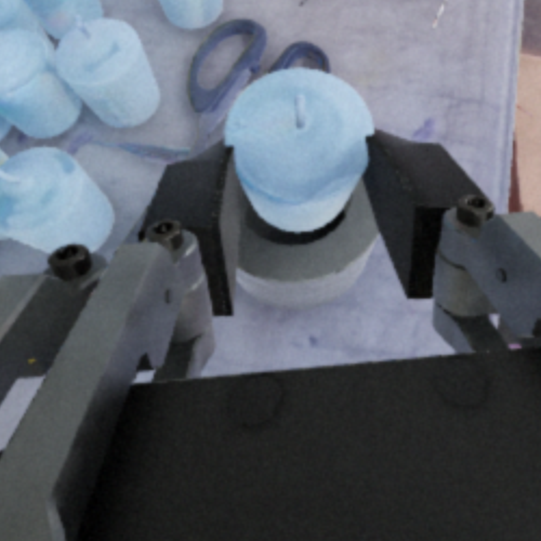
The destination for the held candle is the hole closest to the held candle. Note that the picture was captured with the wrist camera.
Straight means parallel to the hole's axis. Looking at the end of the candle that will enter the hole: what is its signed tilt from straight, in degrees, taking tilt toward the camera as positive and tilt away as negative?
-4°
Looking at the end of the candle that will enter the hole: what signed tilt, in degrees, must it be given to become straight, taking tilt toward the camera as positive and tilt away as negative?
4°
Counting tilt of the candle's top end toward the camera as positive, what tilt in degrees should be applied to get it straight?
-4°
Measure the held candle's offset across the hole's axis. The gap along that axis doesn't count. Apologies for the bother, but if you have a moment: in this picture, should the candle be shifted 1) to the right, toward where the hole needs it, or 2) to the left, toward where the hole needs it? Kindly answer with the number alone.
2
